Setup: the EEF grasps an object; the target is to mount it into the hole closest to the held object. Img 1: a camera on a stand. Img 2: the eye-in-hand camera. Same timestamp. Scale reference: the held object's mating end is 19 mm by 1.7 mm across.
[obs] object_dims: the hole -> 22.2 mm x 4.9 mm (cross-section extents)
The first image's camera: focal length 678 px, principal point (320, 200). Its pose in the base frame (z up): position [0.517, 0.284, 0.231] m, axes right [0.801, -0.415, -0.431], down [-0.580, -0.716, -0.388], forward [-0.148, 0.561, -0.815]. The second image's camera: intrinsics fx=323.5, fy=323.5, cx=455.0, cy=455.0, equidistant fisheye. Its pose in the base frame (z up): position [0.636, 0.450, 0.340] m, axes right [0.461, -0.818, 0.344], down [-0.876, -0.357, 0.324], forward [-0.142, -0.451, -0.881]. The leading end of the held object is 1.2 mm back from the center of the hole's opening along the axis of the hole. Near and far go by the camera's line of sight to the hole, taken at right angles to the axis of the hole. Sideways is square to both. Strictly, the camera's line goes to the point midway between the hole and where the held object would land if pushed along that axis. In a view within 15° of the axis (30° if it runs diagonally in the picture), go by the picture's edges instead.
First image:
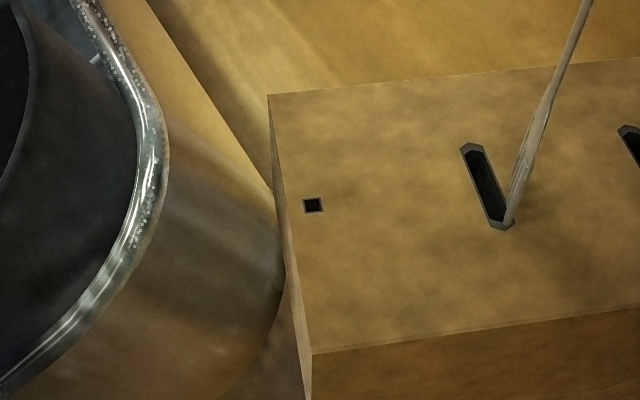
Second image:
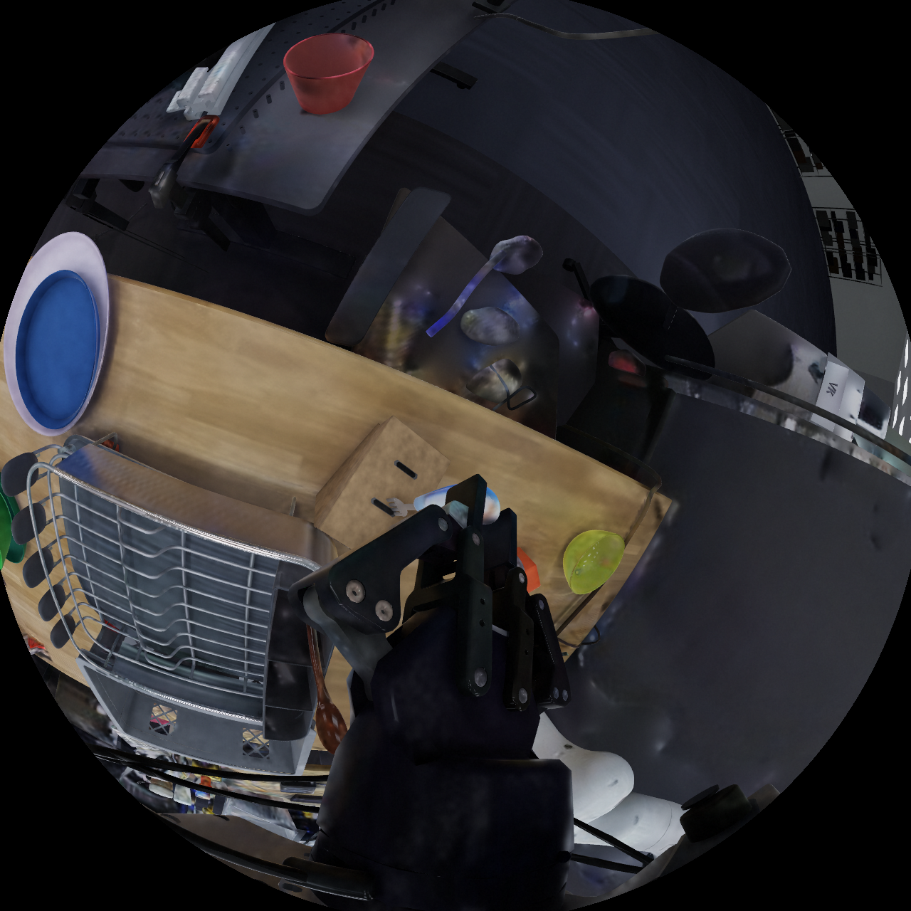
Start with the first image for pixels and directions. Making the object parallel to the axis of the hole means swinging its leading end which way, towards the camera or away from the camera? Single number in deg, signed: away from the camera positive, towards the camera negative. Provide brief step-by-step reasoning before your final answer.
If it were straight, the object would be seen about 42° from end-on
It's seen about 42° from end-on
Its back end leans 42 - 42 = 0°
Final answer: 0
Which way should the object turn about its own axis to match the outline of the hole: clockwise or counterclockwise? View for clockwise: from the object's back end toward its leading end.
Counterclockwise
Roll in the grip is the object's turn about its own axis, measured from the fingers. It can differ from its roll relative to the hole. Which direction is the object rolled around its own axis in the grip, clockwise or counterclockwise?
Clockwise
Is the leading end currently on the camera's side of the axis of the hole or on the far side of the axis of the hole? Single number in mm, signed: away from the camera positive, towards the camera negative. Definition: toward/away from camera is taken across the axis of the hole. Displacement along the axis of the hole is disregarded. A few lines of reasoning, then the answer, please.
The first image: leading end at (510, 197), hole at (486, 184)
The second image: leading end at (390, 507), hole at (383, 507)
Let g be the gap along the axis, d the offset away from the first image's camera, and s the offset to the right in the first image
s ≈ 6.1 mm
In the first image it looks -1.2 mm out along the axis: 0.67 g + 0.74 d - 0.02 s = -1.2
In the second image it looks -0.3 mm across the axis (down is positive): -0.91 d - 0.41 s = -0.3
Solving: g = 1.1 mm, d = -2.4 mm
Final answer: -2.4
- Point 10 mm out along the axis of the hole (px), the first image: (495, 155)
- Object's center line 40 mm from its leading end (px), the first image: (565, 60)
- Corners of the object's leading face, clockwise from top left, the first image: (512, 168), (518, 170), (509, 227), (501, 225)
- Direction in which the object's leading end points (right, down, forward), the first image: [-0.03, 0.62, 0.79]
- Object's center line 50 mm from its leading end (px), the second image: (414, 506)
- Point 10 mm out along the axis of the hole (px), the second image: (387, 507)
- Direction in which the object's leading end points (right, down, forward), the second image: [-0.54, 0.15, 0.83]
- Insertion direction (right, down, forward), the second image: [-0.53, 0.15, 0.84]
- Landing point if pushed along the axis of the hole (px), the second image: (390, 507)
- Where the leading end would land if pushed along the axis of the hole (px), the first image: (509, 200)
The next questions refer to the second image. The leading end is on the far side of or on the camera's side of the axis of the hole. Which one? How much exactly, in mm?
Far side, 6.6 mm
